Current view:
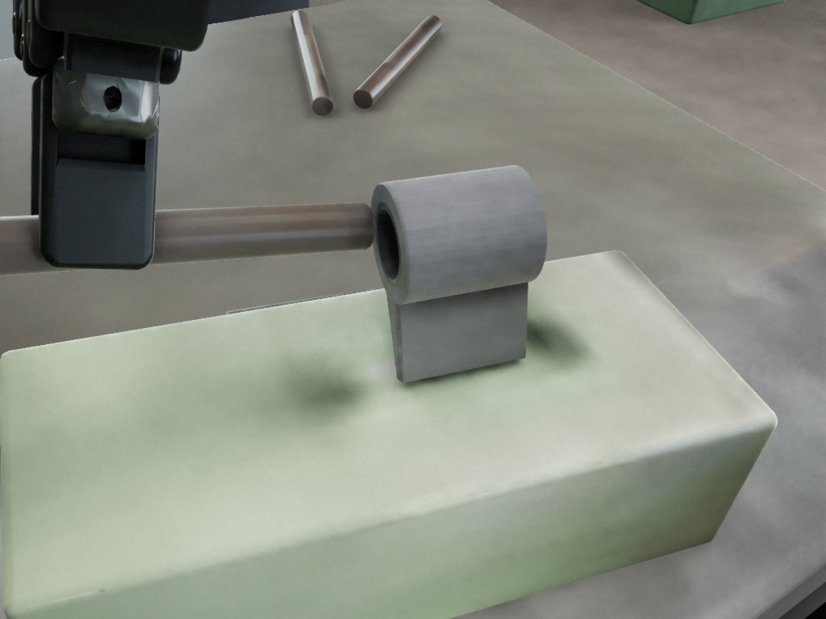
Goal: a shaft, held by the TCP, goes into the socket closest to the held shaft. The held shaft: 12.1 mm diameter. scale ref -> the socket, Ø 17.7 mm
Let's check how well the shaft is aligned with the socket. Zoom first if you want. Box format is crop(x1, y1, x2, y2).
crop(200, 160, 420, 380)
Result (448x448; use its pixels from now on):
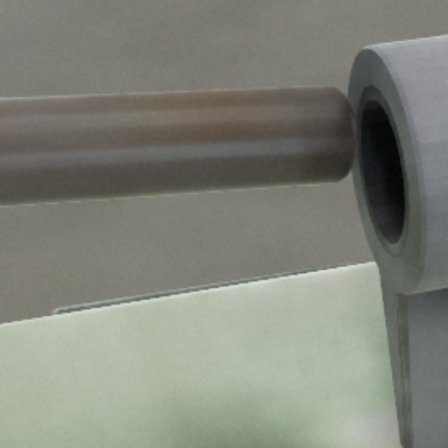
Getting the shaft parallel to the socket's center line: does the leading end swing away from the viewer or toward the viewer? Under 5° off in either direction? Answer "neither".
toward
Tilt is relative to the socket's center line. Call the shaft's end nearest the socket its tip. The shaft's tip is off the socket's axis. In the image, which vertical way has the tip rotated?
Down
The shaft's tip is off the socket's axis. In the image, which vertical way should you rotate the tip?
Up
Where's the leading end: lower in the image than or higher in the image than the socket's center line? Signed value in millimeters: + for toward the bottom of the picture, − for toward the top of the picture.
-5.4
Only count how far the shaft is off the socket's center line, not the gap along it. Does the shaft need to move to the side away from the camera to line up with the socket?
No
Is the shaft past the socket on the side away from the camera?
Yes
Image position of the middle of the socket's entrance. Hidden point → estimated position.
(382, 171)
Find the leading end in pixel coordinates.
(338, 134)
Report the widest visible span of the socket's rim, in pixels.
147
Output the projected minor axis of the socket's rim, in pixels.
39
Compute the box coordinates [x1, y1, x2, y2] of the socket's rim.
[360, 98, 404, 243]
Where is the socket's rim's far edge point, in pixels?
(363, 173)
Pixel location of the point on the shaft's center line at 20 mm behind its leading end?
(186, 142)
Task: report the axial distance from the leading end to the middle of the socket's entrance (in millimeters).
3.2
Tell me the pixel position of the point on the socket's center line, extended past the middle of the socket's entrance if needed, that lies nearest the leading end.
(356, 175)
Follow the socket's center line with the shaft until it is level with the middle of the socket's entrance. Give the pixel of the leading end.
(363, 130)
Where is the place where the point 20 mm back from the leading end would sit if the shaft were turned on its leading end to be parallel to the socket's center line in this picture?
(180, 157)
